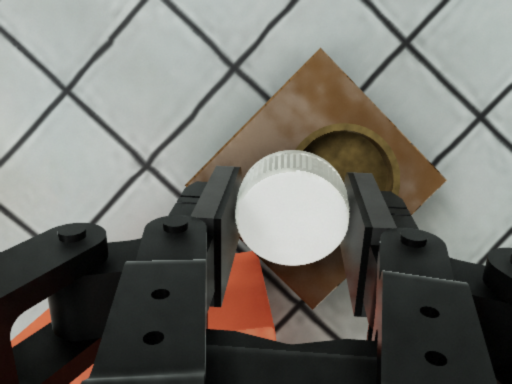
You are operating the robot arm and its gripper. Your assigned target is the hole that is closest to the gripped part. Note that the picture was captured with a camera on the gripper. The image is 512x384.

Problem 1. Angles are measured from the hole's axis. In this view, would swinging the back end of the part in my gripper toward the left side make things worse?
Yes
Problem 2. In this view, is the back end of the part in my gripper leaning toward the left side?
Yes
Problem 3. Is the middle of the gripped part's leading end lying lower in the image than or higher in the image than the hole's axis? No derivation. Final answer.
Lower
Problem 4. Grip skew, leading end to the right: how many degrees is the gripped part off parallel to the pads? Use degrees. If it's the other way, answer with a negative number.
0
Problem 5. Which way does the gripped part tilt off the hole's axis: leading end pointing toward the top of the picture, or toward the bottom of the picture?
Up
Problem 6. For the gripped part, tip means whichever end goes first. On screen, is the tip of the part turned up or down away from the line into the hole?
up
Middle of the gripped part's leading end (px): (292, 198)
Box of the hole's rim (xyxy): [292, 130, 393, 231]
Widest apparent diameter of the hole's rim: 102 px
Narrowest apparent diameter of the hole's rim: 99 px
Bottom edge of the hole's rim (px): (342, 231)
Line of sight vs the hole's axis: 12°
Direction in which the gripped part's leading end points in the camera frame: [0.07, -0.46, 0.88]
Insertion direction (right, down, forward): [-0.02, -0.11, 0.99]
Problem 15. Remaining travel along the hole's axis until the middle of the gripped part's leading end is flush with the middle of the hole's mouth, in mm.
Unclear when looking along the axis: roughly 12 to 28 mm. A look from the side would settle it.
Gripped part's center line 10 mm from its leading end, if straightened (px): (296, 203)
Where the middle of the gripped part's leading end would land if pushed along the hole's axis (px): (288, 192)
